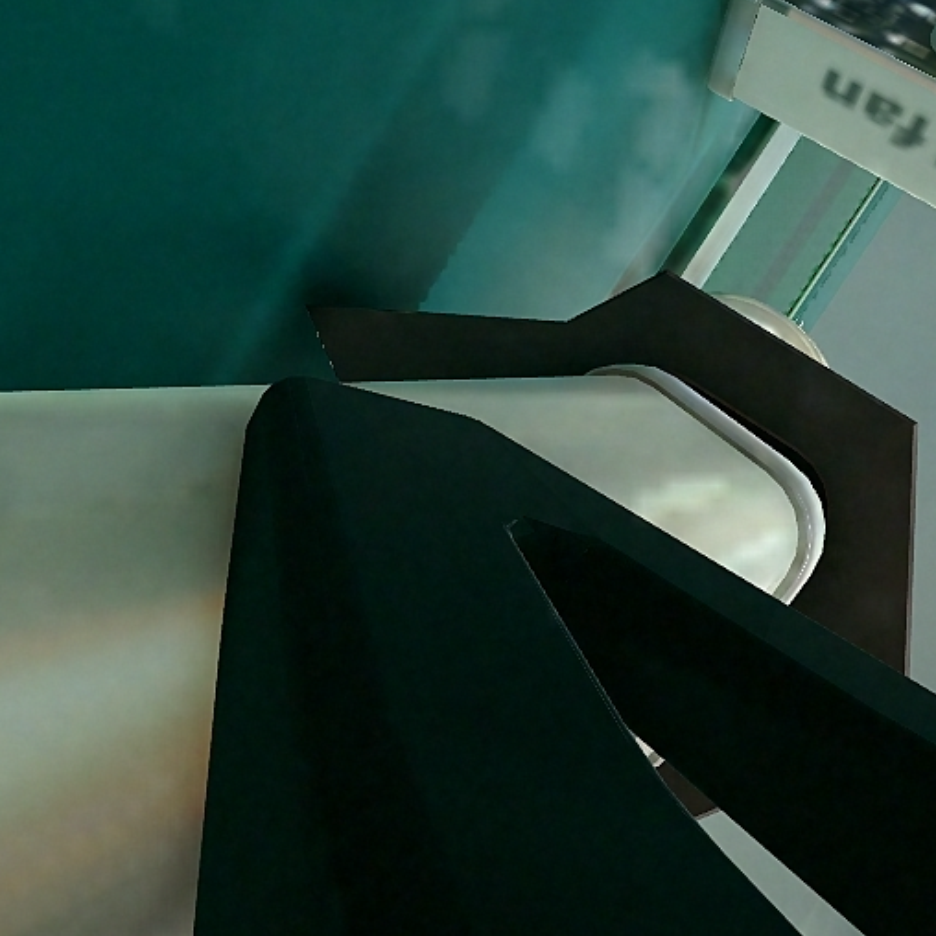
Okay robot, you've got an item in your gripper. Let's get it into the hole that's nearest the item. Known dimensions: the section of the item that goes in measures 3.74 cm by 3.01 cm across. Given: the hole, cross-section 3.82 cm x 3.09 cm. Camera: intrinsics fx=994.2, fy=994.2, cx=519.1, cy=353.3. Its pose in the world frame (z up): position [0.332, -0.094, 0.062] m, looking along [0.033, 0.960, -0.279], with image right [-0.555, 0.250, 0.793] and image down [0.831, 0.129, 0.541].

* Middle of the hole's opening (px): (648, 549)
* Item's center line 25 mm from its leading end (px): (524, 607)
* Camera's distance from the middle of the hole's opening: 11.7 cm
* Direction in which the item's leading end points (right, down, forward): [0.51, 0.01, 0.86]
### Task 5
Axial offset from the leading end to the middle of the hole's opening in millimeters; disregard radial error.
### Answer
Hard to tell when looking along the axis: probably 0 to 11 mm. A look from the side would settle it.
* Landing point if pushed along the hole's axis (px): (649, 553)
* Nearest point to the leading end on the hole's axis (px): (639, 553)
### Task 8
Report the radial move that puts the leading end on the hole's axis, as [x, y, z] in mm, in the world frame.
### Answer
[-0.3, 0.0, -0.3]
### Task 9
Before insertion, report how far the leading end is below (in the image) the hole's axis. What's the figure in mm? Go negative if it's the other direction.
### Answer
+0.4
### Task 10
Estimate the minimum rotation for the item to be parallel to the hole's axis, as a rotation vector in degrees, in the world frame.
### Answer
[-10, 0, -14]
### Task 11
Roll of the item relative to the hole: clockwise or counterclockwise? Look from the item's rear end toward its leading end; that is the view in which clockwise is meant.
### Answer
Clockwise
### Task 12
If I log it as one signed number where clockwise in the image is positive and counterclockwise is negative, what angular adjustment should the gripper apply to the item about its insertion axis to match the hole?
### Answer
-2°
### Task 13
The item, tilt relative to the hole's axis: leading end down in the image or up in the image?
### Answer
Up
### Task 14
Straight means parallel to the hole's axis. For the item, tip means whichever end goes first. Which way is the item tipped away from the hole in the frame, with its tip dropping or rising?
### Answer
rising
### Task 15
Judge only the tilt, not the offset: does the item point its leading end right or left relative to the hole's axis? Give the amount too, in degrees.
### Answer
Right, 16°
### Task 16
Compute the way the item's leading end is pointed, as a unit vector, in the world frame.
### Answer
[-0.25, 0.95, 0.17]
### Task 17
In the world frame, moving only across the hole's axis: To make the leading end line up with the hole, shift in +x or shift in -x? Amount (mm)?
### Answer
-x, 0.3 mm
